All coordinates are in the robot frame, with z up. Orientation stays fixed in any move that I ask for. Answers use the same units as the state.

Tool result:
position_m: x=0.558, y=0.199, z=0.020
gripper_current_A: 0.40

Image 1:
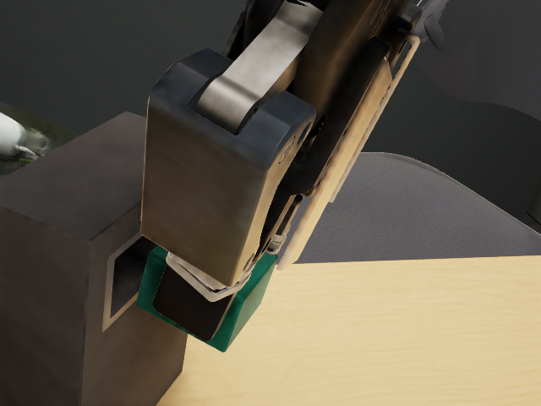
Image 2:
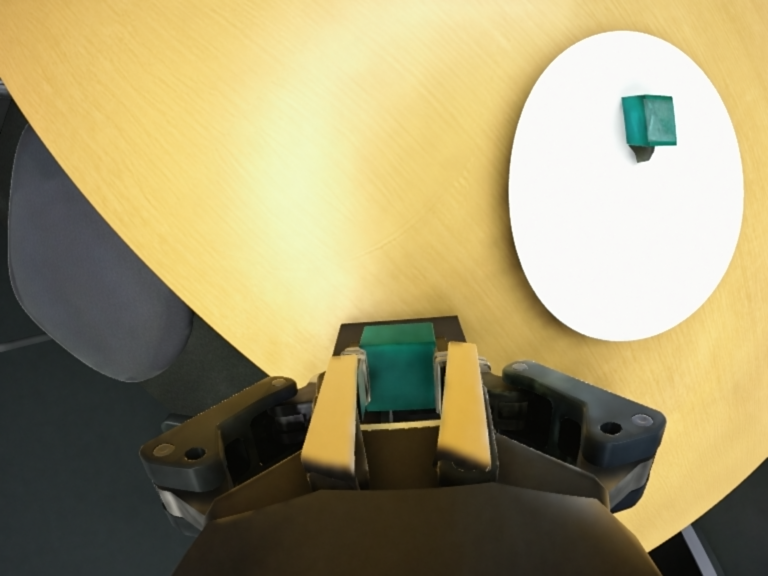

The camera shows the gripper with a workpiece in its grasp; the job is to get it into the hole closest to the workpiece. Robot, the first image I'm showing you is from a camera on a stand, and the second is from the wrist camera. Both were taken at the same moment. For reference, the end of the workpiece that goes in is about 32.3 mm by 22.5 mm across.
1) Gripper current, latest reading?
0.40 A

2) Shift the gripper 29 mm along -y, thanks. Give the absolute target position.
x=0.558, y=0.170, z=0.020
